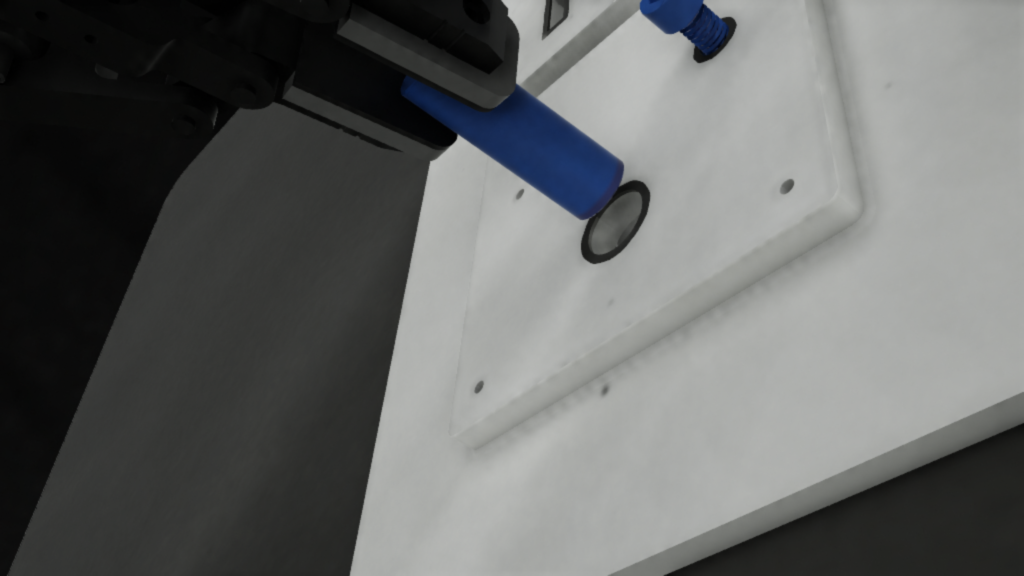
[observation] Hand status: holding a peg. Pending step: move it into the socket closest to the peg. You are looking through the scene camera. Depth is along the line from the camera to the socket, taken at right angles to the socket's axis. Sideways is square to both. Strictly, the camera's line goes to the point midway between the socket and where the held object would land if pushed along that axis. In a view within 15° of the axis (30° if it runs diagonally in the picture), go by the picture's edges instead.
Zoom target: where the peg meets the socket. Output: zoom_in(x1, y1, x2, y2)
zoom_in(450, 60, 700, 310)
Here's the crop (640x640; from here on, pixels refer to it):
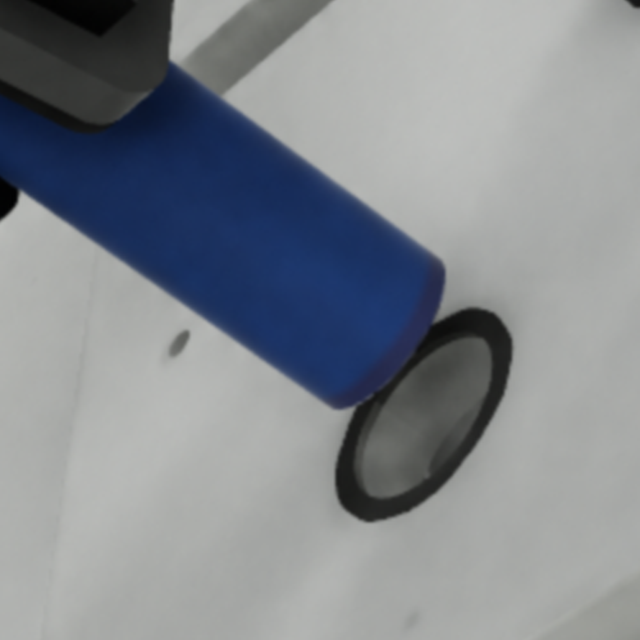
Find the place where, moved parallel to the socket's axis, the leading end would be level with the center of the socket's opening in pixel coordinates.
[439, 373]
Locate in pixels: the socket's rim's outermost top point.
[480, 335]
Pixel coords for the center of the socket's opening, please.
[422, 414]
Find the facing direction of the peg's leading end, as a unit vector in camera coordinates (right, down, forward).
[0.78, 0.52, 0.34]
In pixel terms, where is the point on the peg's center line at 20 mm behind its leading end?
[210, 206]
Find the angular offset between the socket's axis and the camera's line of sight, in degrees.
61
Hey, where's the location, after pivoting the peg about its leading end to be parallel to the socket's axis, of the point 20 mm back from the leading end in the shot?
[219, 211]
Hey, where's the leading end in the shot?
[388, 335]
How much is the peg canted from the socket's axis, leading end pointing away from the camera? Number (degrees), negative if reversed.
-7
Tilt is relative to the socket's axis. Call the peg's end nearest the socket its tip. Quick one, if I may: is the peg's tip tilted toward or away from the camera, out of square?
Toward
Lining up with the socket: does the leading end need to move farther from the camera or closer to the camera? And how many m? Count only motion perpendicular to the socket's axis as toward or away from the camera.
0.002 m closer
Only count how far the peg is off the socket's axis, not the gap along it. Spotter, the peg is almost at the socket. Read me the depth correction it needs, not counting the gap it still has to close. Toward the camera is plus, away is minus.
+2 mm
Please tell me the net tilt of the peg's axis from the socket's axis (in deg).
7
